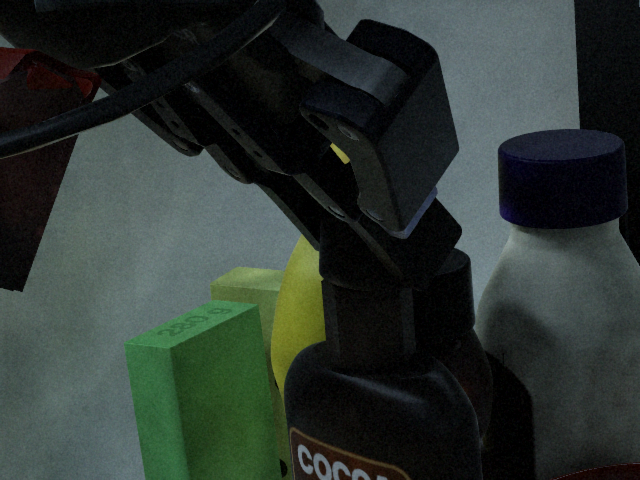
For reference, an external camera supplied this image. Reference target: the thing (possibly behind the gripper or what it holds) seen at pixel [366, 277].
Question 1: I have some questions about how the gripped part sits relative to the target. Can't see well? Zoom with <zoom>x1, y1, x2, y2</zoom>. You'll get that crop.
<zoom>280, 180, 480, 380</zoom>
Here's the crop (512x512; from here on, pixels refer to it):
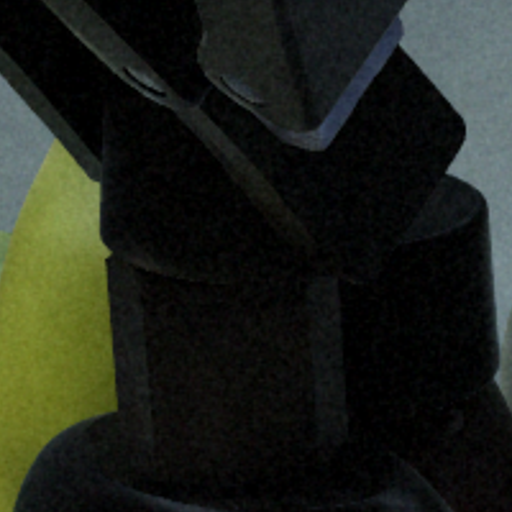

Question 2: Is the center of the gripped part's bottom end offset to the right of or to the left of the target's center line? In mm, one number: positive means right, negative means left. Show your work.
Lower end at (238, 239), target at (221, 249)
Gap along the axis ≈ 2.2 mm
Pushed straight on, it lands at (239, 258)
Its miss has a component of 17.8 px right
Scale that way ≈ 9.11 px/mm
Offset = 17.8 / 9.11 = 2.0 mm
Final answer: 2.0

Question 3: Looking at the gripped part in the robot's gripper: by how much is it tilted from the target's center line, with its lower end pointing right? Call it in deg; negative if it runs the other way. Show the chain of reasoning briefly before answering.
Lower end at (238, 239)
10 mm back along its center line: (242, 152)
If it were straight, that would be at (231, 152)
The difference has a component of 10.2 px right
At about 9.2 px/mm, that's 10.2 / 9.2 = 1.1 mm
Its rear end leans asin(1.1 / 10) = 6° that way, so its lower end points left
Final answer: -6

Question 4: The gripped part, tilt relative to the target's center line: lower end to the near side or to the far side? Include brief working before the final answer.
Lower end at (238, 239)
10 mm back along its center line: (242, 152)
If it were straight, that would be at (231, 152)
The difference has a component of 0.8 px to the near side
At about 2.73 px/mm, that's 0.8 / 2.73 = 0.3 mm
Its rear end leans asin(0.3 / 10) = 2° that way, so its lower end points to the far side
Final answer: far side

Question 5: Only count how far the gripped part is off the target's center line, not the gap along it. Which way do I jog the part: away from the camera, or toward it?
away

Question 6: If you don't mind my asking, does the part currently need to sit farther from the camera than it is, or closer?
farther

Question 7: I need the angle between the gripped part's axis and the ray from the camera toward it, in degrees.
70

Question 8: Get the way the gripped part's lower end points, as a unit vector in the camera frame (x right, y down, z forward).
[-0.04, 0.94, 0.33]
